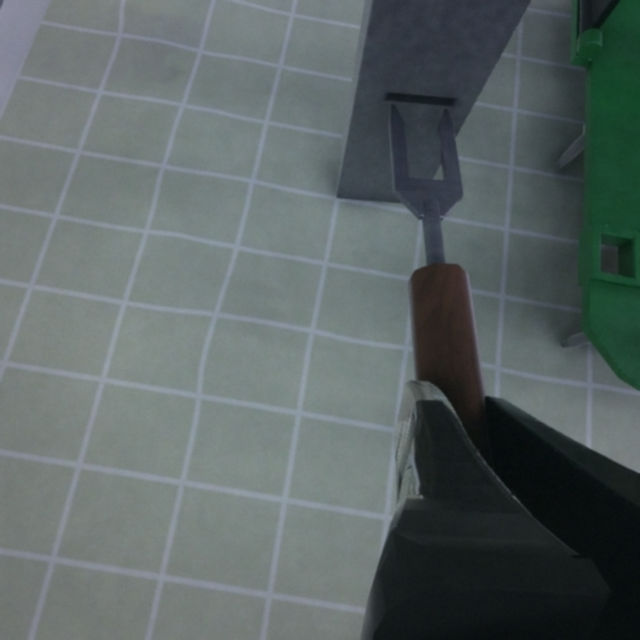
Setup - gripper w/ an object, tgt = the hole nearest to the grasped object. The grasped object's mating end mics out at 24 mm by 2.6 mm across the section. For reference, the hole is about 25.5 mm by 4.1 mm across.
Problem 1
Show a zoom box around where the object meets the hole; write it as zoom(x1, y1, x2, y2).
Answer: zoom(270, 50, 540, 320)
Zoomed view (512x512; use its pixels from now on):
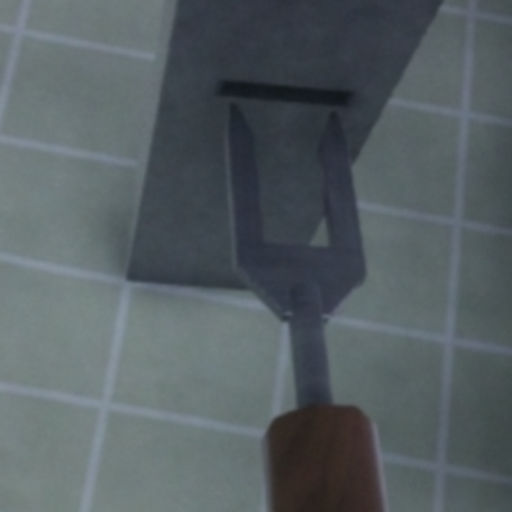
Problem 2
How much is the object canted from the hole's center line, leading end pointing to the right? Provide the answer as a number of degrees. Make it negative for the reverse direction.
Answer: -4
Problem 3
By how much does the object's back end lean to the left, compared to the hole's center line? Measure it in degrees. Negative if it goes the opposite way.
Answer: -4
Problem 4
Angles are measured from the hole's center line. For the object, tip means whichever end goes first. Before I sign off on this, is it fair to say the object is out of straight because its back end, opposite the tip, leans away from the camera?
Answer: No
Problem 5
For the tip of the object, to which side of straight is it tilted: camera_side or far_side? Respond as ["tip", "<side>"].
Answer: ["tip", "far_side"]
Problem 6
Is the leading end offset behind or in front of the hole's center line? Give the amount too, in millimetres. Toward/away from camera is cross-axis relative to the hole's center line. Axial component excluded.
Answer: behind, 2 mm
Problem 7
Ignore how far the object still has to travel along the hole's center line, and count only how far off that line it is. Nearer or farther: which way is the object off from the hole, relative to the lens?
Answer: Farther
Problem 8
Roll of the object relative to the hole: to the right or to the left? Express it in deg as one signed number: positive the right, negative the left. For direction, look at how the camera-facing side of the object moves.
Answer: 1
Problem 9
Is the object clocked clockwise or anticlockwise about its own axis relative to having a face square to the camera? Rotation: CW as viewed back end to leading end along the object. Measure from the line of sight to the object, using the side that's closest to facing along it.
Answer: clockwise
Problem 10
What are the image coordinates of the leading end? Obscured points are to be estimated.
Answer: [282, 111]
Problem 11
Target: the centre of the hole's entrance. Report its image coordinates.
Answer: [285, 93]
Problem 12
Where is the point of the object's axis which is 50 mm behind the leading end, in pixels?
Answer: [305, 315]
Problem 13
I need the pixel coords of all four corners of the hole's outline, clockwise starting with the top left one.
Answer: [223, 80], [351, 91], [344, 106], [219, 95]
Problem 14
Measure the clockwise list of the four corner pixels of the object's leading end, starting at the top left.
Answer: [229, 101], [339, 111], [335, 121], [226, 112]
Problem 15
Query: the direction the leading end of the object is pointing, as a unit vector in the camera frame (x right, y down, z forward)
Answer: [0.01, -0.91, 0.42]
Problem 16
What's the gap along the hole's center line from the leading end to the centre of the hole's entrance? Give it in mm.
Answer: 3 mm
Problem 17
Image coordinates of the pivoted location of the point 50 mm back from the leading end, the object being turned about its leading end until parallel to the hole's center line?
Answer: [283, 340]
